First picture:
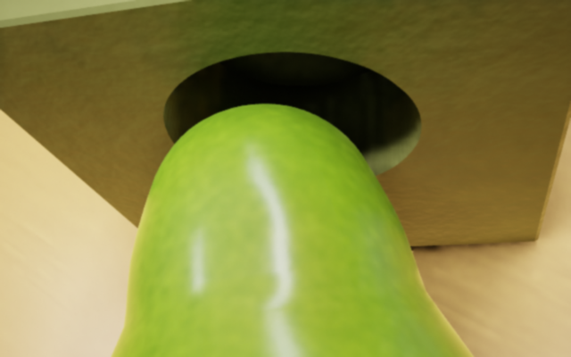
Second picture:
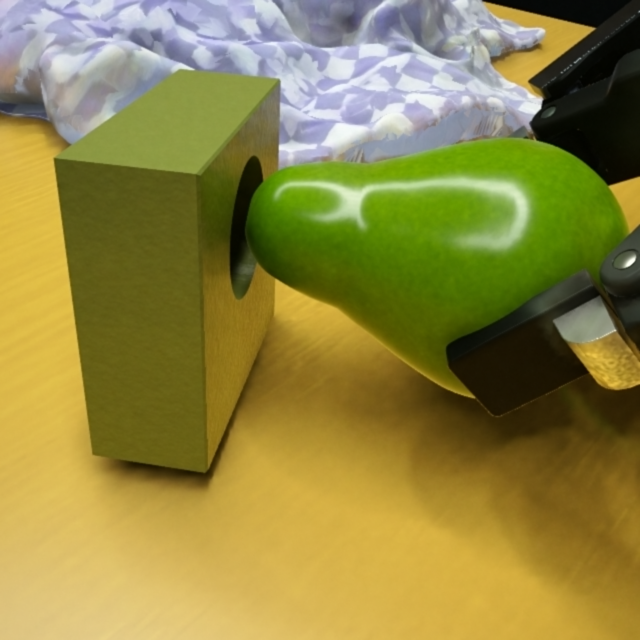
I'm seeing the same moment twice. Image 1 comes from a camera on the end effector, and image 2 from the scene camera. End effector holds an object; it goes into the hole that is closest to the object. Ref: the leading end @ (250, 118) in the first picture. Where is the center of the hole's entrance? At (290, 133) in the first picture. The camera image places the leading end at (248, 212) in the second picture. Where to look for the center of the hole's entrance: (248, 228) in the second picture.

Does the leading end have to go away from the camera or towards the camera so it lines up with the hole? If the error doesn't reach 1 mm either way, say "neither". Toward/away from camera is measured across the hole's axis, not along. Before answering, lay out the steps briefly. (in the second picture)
The second picture: leading end at (248, 212), hole at (248, 228)
The first picture: leading end at (250, 118), hole at (290, 133)
Let g be the gap along the axis, d the offset away from the second picture's camera, and s the offset downward in the second picture
s ≈ -4.0 mm
In the second picture it looks -0.4 mm out along the axis: 0.98 g + 0.21 d = -0.4
In the first picture it looks -5.8 mm across the axis (right is positive): 0.99 d - 0.16 s = -5.8
Solving: g = 1.0 mm, d = -6.5 mm
Answer: Away
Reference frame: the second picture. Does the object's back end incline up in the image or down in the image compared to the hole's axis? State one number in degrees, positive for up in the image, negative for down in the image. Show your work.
Leading end at (248, 212)
50 mm back along its center line: (435, 257)
If it were straight, that would be at (445, 236)
The difference has a component of 22.0 px down in the image
At about 3.96 px/mm, that's 22.0 / 3.96 = 5.6 mm
Its back end leans asin(5.6 / 50) = 6° that way, so its leading end points up in the image
Answer: -6
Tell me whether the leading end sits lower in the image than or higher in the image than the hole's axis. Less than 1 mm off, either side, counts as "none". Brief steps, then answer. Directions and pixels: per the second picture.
Leading end at (248, 212), hole at (248, 228)
Gap along the axis ≈ 1.0 mm
Pushed straight in, it lands at (244, 212)
Its miss has a component of 15.7 px up in the image
Scale that way ≈ 3.9 px/mm
Offset = 15.7 / 3.9 = 4.0 mm
Answer: Higher
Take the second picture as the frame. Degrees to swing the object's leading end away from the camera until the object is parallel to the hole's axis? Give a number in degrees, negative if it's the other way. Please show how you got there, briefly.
If it were straight, the object would be seen about 77° from end-on
It's seen about 90° from end-on
Its back end leans 90 - 77 = 13° away from the camera, so its leading end points towards the camera
Answer: 13
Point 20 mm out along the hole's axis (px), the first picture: (283, 261)
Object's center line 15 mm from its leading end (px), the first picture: (263, 221)
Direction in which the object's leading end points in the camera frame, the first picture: [-0.14, -0.94, 0.31]
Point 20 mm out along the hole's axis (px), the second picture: (323, 237)
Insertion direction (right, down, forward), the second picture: [-0.99, -0.13, 0.11]
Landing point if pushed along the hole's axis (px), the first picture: (250, 112)
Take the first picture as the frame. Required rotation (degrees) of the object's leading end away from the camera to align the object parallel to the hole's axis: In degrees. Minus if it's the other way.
8
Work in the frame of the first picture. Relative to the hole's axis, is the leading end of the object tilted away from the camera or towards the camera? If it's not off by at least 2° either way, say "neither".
Towards
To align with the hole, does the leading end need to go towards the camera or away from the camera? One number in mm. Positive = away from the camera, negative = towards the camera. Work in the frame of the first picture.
4.8
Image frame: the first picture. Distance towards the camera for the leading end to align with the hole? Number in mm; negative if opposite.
-4.8
